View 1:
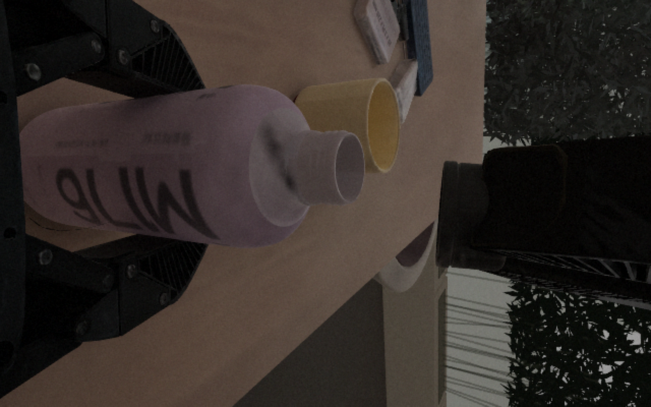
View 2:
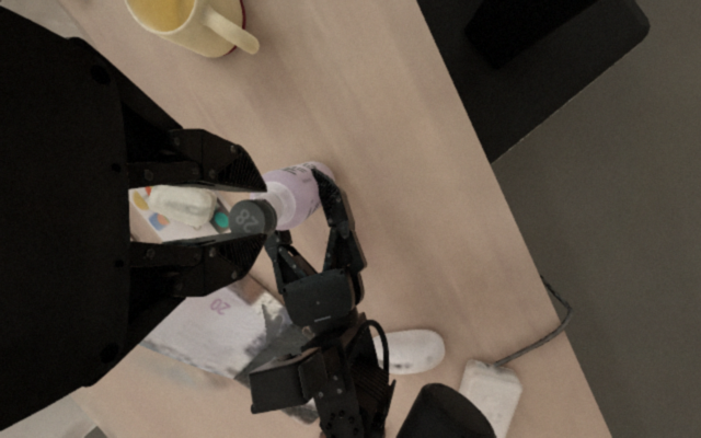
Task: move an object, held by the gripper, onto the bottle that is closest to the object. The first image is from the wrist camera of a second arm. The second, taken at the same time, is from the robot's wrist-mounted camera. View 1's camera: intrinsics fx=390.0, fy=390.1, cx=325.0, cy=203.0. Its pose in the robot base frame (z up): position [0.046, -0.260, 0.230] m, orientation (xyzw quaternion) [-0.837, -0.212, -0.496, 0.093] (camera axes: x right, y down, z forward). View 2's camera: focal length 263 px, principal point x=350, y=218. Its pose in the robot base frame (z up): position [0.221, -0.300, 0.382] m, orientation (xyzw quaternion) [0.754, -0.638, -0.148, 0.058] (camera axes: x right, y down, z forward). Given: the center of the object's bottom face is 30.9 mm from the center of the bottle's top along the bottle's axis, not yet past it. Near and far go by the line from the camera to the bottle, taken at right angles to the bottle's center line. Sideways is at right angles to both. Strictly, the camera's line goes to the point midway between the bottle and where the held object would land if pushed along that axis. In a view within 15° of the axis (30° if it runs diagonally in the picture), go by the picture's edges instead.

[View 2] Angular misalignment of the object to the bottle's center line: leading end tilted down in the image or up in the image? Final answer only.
Down
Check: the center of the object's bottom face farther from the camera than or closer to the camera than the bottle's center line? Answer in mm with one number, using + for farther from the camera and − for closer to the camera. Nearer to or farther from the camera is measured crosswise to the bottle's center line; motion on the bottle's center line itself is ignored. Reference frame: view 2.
-12
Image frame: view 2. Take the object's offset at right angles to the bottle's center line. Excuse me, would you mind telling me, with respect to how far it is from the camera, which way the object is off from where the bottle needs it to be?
Too near the camera
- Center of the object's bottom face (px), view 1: x=439, y=213
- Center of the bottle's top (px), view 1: x=350, y=168
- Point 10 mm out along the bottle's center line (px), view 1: x=378, y=168
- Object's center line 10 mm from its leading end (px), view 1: x=476, y=216
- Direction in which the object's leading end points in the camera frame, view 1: [-0.96, -0.08, 0.26]
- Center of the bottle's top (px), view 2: x=261, y=210
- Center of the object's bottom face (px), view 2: x=259, y=219
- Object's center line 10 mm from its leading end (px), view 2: x=251, y=220
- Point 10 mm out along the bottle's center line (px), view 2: x=256, y=213
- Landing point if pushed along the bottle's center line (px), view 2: x=276, y=209
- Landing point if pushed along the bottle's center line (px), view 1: x=344, y=207
